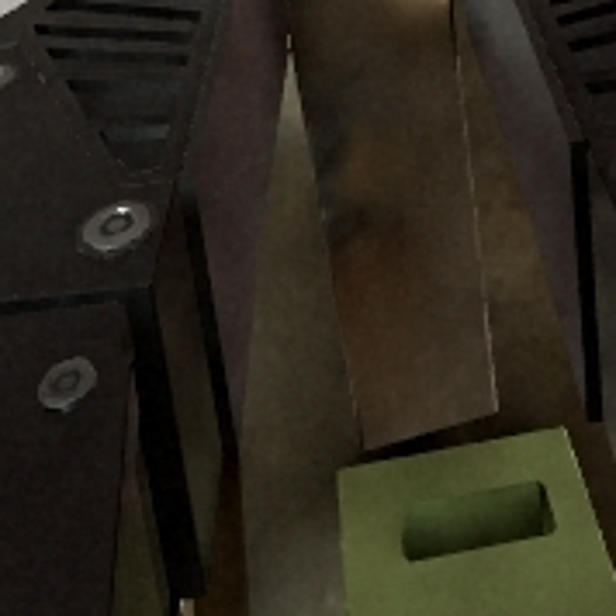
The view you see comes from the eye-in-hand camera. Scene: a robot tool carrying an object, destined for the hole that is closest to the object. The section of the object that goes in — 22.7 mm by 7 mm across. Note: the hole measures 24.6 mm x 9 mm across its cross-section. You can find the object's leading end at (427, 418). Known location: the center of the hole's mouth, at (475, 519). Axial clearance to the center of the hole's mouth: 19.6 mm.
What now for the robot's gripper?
Roll the object 4 degrees clockwise, as seen from its back end. Move the object 5.5 mm to the right. Then push it straight in.
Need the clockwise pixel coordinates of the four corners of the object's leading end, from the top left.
(356, 415), (487, 383), (500, 421), (362, 456)
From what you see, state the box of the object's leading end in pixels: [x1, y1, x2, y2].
[356, 383, 500, 456]
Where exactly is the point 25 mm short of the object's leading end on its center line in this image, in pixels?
(408, 280)
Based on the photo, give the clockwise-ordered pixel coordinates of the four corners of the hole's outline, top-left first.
(397, 506), (542, 478), (558, 533), (404, 563)
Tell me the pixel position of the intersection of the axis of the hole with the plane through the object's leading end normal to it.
(462, 416)
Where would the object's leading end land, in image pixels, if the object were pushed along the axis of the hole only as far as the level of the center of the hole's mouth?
(441, 521)
